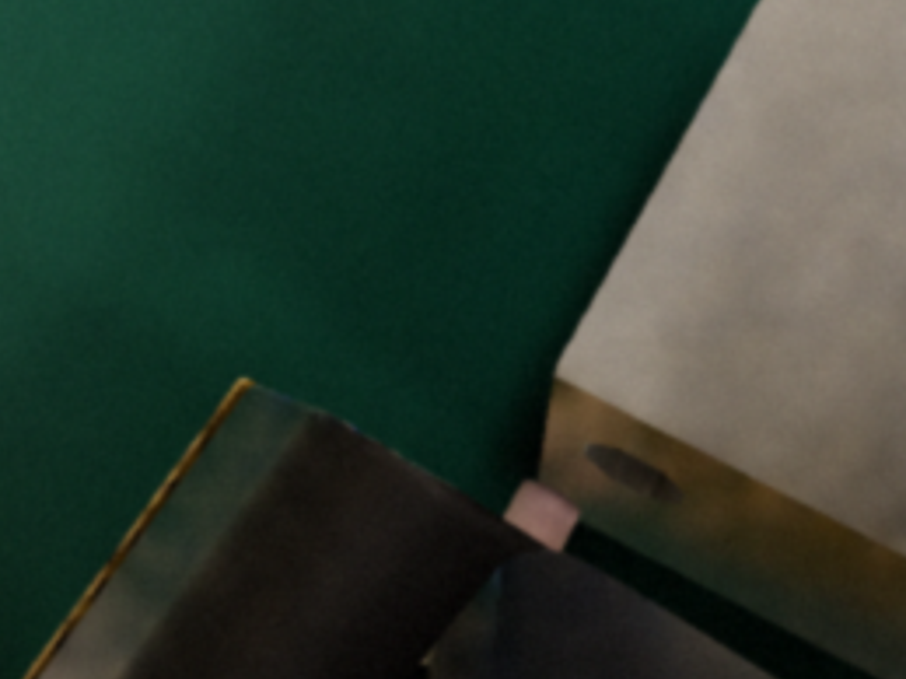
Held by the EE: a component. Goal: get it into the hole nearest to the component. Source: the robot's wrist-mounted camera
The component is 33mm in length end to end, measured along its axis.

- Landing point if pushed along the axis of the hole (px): [563, 477]
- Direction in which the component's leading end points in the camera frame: [0.48, -0.82, 0.31]
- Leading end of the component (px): [553, 494]
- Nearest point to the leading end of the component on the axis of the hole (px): [624, 492]
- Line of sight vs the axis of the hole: 74°
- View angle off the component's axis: 80°
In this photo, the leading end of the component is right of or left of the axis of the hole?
Left
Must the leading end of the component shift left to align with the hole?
No
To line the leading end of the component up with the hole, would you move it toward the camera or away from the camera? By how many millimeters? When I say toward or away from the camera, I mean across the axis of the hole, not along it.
Toward, 11 mm
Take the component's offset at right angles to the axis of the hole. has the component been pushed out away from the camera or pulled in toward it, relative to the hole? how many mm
pushed out away from the camera, 11 mm
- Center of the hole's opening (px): [633, 473]
